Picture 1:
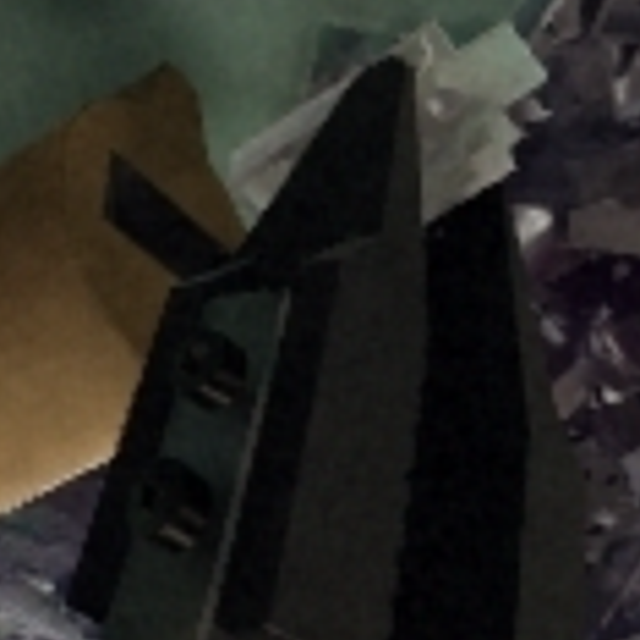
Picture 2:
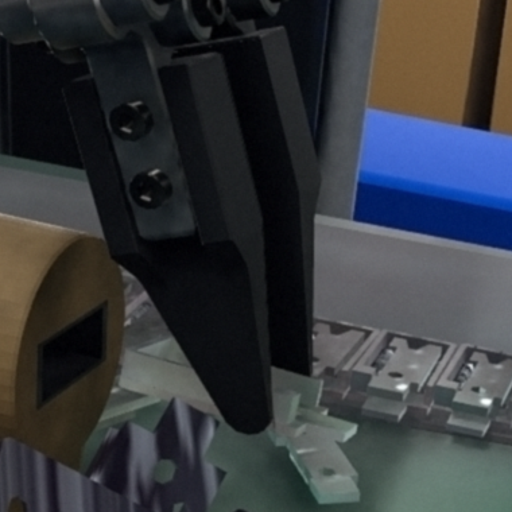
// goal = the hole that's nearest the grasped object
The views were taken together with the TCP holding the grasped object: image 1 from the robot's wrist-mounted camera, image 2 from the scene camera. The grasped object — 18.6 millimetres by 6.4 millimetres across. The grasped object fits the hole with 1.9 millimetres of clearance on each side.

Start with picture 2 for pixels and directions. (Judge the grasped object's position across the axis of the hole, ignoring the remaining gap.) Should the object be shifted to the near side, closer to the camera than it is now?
No
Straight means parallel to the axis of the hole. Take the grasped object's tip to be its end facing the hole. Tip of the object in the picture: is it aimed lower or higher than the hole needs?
higher
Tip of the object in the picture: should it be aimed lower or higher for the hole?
lower
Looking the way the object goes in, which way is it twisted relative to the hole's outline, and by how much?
Clockwise, 11°
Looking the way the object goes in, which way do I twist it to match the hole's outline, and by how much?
Counterclockwise, 11°
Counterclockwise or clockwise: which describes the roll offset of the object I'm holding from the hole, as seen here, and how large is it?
Clockwise, 11°.
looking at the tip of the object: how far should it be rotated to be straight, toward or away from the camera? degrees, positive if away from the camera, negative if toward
+2°
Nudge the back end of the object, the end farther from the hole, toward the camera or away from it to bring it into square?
Toward the camera
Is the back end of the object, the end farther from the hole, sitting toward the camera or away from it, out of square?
Away from it
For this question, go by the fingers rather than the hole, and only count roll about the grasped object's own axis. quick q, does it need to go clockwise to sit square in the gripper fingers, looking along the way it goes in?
no
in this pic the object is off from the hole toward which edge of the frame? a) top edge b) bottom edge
a
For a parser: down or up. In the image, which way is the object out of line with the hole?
up
